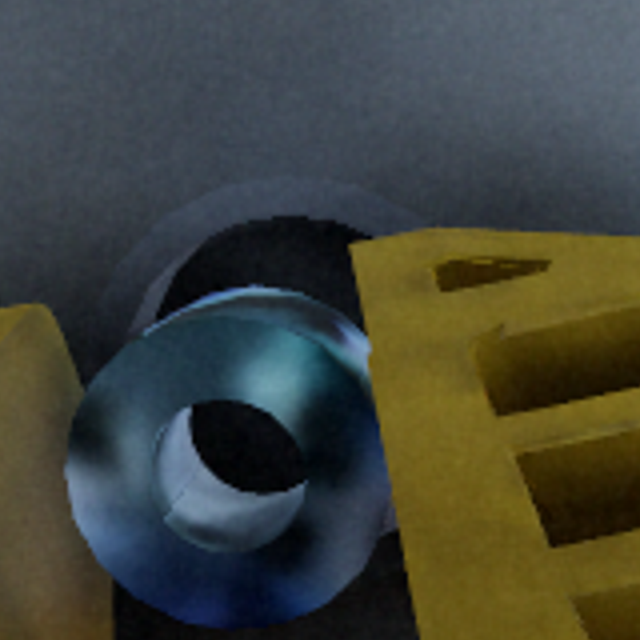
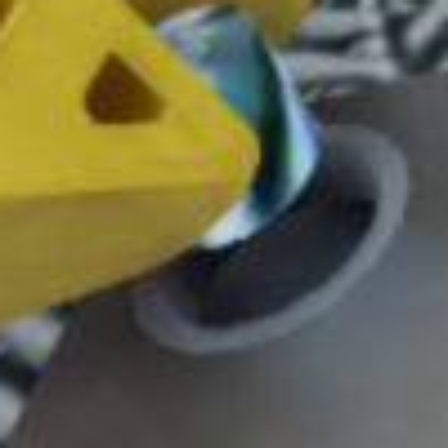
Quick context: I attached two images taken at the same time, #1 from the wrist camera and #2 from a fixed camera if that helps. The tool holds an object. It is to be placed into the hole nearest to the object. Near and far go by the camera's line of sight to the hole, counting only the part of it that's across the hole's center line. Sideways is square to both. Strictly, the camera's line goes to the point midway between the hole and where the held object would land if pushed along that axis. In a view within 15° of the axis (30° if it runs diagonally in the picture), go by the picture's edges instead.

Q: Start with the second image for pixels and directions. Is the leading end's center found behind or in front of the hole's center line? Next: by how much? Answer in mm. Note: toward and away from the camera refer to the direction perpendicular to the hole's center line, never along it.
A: 1.8 mm behind

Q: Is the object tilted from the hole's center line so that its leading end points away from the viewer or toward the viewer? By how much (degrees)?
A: 2.1 degrees away

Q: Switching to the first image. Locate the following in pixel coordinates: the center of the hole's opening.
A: (292, 390)

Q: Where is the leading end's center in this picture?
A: (261, 425)

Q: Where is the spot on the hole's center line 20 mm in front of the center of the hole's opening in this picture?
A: (232, 473)

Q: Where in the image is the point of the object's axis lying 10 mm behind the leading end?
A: (234, 463)

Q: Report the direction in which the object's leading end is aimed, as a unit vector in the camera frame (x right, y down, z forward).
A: [0.13, 0.07, 0.99]

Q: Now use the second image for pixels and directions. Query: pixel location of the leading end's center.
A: (233, 182)

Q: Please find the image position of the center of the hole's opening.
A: (262, 227)

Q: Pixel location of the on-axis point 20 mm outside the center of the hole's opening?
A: (146, 54)

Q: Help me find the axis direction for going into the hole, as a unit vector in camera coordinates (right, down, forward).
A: [0.38, 0.72, 0.58]

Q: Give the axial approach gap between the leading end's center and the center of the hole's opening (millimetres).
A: 4.7

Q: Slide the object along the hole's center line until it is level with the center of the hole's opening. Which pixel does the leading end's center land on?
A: (258, 218)

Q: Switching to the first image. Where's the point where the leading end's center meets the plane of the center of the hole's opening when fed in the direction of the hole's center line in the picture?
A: (273, 408)

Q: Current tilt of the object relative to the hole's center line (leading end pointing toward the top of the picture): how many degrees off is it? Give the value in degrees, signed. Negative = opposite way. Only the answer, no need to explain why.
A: -1.3
